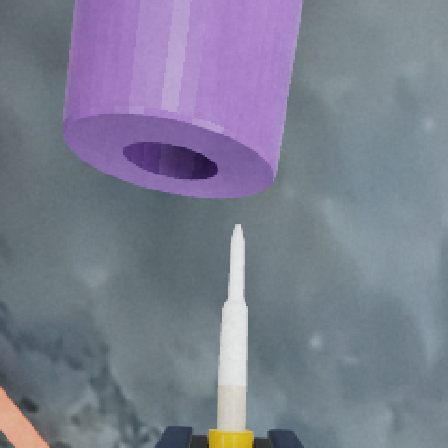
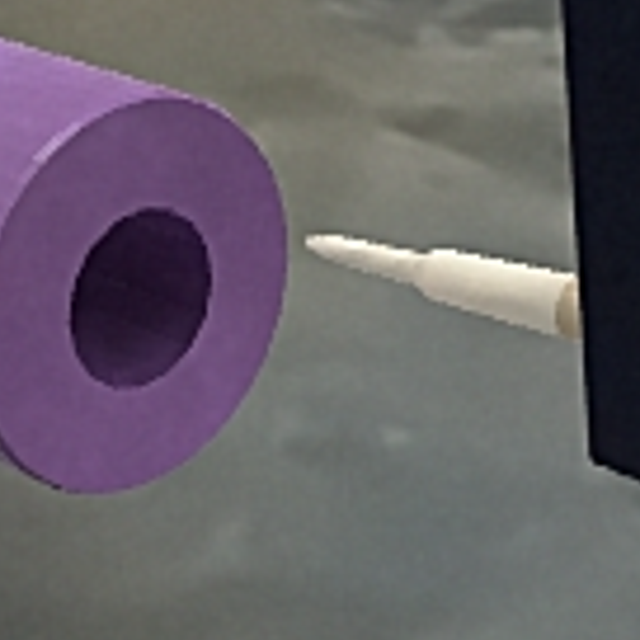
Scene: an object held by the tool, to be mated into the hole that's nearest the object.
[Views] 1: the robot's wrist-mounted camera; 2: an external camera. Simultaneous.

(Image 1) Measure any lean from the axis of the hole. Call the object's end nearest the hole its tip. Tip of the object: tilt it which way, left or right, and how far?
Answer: 7° to the right
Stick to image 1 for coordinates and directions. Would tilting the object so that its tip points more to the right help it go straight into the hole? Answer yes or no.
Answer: yes
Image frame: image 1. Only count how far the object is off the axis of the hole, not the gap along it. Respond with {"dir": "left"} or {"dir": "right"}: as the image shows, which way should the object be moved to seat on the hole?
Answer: {"dir": "left"}
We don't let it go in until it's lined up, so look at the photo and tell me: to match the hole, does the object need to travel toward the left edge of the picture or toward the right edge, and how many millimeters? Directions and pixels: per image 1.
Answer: Toward the left edge, 9 mm
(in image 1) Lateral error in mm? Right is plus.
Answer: 9 mm
